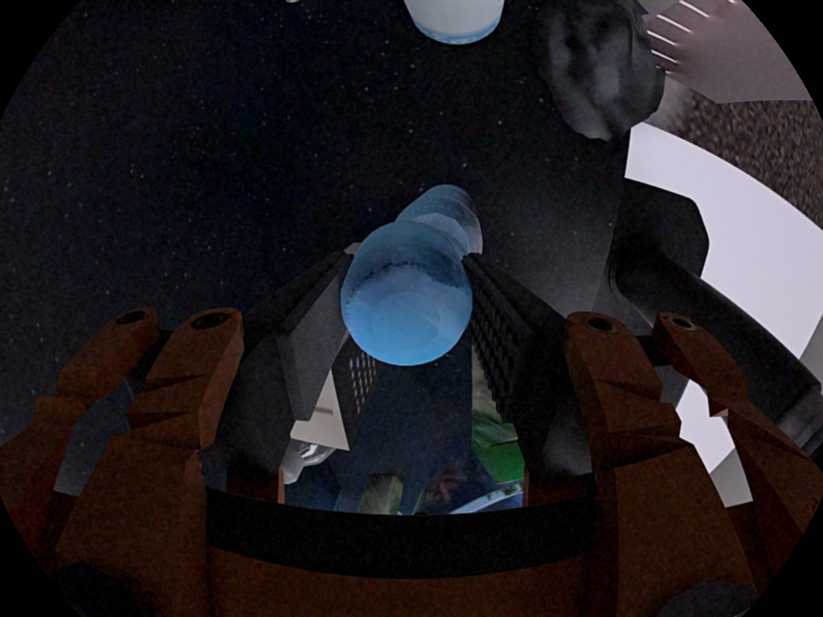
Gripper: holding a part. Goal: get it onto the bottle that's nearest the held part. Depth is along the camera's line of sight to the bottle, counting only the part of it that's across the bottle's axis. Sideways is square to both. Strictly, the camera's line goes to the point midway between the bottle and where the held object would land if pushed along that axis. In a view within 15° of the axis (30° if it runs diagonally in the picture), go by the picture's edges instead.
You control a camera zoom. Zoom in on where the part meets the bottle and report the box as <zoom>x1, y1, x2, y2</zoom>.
<zoom>330, 190, 560, 420</zoom>
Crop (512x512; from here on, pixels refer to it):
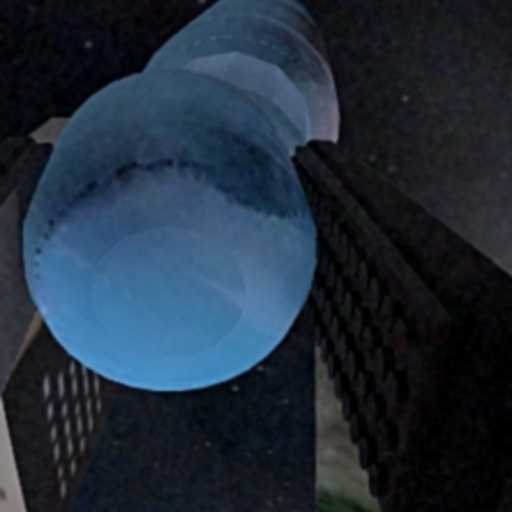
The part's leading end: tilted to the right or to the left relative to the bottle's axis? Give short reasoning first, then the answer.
Leading end at (170, 187)
30 mm back along its center line: (168, 285)
If it were straight, that would be at (126, 274)
The difference has a component of 43.3 px to the right
At about 8.29 px/mm, that's 43.3 / 8.29 = 5.2 mm
Its back end leans asin(5.2 / 30) = 10° that way, so its leading end points to the left
=> Left
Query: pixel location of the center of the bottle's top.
(214, 178)
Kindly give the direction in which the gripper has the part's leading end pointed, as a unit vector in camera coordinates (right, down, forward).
[-0.01, -0.49, 0.87]
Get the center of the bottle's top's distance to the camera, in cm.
11.5 cm
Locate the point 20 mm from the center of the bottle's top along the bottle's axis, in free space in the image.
(197, 226)
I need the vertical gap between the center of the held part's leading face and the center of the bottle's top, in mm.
5.8
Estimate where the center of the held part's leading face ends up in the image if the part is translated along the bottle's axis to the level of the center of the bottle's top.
(176, 175)
